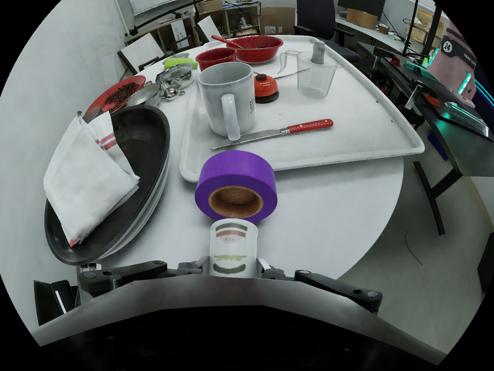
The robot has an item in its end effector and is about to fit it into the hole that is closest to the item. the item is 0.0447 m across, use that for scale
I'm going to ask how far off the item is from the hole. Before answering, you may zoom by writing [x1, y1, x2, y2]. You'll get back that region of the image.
[170, 170, 300, 300]
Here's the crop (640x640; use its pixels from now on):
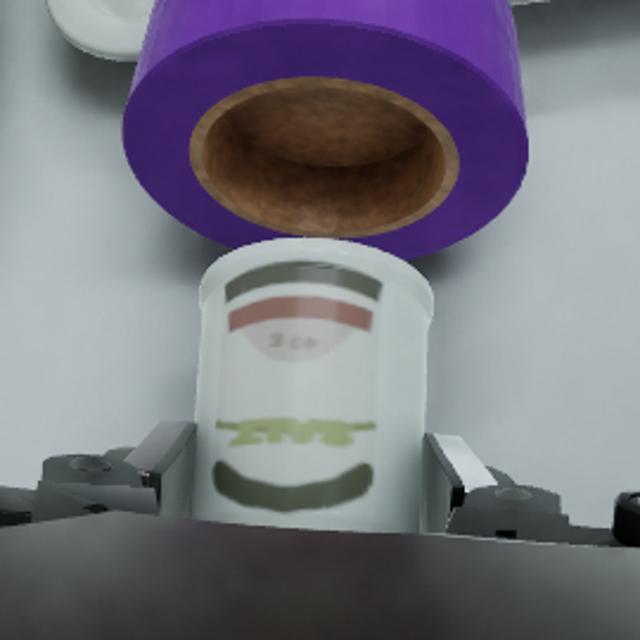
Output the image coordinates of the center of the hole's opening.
x=323, y=167
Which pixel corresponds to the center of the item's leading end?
x=316, y=297
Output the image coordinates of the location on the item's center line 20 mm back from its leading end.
x=311, y=393
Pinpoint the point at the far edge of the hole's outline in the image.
x=319, y=231
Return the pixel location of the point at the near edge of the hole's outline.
x=329, y=87
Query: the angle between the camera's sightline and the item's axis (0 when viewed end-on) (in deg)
61
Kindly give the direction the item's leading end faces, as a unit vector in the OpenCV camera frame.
[0.01, -0.73, 0.68]
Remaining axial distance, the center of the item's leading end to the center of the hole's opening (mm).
23.4 mm
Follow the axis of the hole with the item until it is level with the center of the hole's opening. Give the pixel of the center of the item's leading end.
x=323, y=196
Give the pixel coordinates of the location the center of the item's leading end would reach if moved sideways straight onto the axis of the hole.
x=316, y=271
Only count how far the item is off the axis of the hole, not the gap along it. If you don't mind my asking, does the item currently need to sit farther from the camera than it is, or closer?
closer
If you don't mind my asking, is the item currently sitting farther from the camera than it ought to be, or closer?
farther
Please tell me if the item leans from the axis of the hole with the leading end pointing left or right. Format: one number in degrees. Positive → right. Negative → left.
0
